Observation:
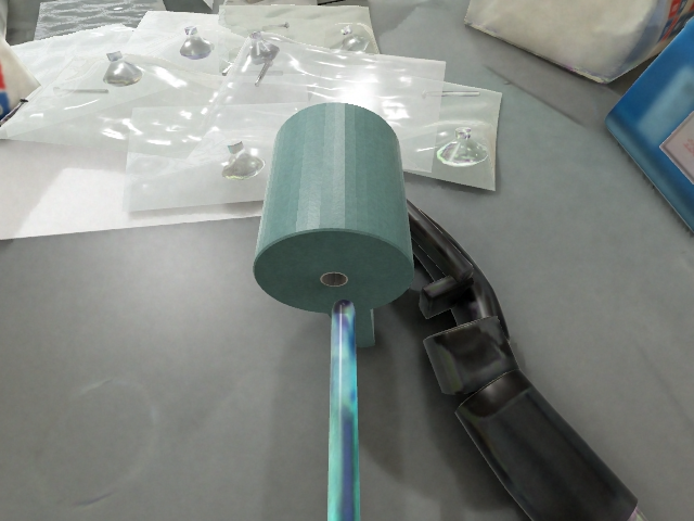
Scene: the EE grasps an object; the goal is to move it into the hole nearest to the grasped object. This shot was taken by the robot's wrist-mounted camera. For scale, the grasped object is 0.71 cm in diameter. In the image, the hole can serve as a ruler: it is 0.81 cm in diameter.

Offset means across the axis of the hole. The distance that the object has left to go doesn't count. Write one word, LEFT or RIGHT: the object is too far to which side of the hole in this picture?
RIGHT
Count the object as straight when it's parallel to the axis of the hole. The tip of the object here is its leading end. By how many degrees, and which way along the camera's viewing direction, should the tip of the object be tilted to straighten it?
5° toward the camera
